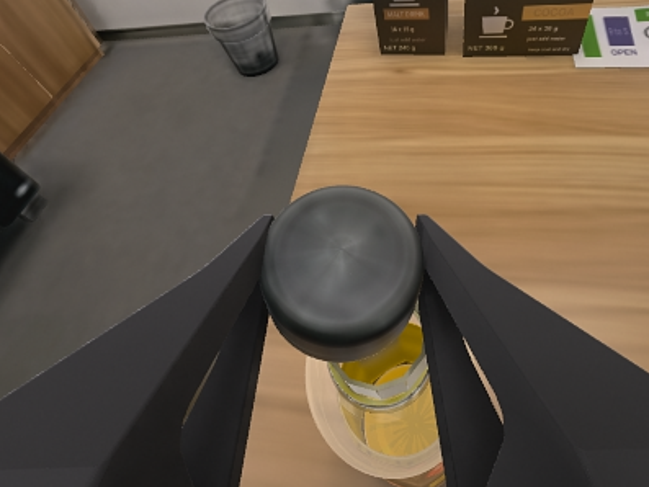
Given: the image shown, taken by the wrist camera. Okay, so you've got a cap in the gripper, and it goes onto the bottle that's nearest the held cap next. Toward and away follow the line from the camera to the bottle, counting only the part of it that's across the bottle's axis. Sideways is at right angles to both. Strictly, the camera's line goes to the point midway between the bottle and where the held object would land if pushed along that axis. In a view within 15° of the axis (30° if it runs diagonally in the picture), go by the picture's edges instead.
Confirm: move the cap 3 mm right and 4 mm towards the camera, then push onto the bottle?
Not yet. Tilt the cap's upper end 9° left and 5° away from the camera, pivoting on its lower end. Then make that move, and push it straight on.

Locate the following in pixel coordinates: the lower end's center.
x=342, y=278

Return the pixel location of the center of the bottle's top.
x=375, y=328

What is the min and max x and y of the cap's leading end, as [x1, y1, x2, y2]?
[265, 212, 417, 363]

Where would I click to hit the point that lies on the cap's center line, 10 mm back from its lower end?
x=342, y=263

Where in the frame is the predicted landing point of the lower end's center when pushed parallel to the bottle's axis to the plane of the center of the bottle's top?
x=362, y=320
